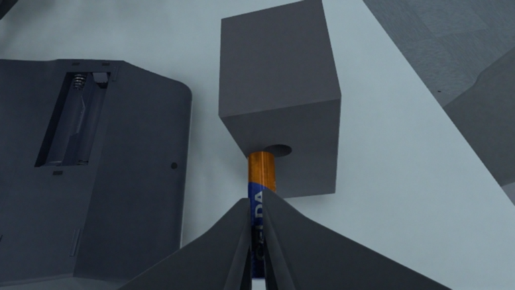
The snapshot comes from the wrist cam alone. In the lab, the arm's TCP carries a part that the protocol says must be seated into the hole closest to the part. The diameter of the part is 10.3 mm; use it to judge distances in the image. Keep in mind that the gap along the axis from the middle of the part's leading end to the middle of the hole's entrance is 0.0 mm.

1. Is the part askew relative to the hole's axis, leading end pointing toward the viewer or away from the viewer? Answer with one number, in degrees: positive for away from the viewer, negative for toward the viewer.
0

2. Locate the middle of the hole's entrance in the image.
(277,151)

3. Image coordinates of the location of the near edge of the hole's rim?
(277,144)

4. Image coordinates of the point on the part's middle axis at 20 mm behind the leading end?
(262,204)

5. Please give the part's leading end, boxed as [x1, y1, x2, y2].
[247, 148, 273, 159]

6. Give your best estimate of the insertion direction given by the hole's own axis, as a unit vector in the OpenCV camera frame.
[-0.04, -0.89, 0.45]

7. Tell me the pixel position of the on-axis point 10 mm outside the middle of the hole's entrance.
(279,175)

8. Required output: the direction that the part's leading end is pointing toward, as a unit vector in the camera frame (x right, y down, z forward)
[-0.02, -0.89, 0.45]

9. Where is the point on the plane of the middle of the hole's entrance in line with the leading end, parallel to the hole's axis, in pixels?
(260,153)

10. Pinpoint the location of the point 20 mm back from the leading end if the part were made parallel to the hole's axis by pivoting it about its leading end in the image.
(263,204)
